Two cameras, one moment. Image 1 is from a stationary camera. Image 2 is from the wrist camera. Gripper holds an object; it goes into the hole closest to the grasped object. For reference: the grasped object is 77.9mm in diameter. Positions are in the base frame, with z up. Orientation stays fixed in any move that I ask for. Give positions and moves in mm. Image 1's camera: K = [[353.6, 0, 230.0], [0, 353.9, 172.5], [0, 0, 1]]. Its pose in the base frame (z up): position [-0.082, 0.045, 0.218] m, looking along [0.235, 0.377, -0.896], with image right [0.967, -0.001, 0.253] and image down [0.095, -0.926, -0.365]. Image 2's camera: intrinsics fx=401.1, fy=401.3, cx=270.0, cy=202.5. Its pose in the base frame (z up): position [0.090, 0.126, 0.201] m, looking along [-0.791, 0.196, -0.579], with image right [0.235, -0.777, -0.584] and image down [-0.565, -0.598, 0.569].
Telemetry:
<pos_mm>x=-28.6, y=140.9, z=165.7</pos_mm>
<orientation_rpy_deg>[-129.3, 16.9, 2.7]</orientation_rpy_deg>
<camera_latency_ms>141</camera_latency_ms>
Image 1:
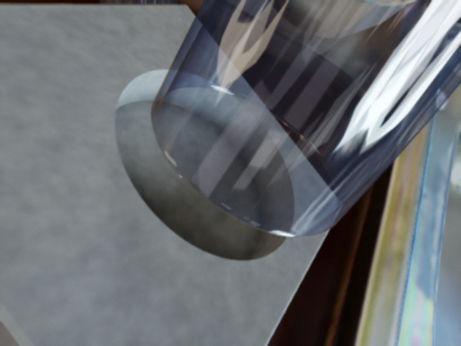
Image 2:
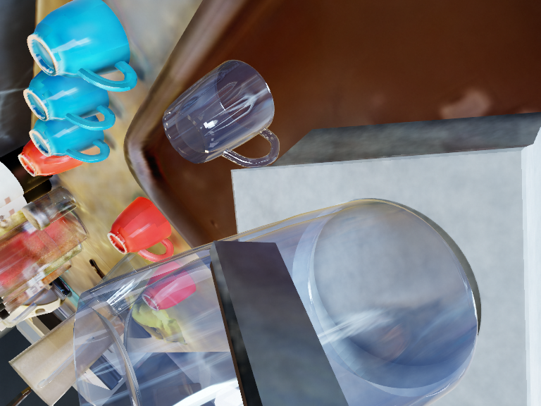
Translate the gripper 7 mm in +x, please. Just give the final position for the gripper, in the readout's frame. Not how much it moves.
x=-21.6, y=140.9, z=165.7

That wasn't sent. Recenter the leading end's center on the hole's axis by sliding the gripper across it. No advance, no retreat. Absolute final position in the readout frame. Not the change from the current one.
x=-34.8, y=143.7, z=167.9
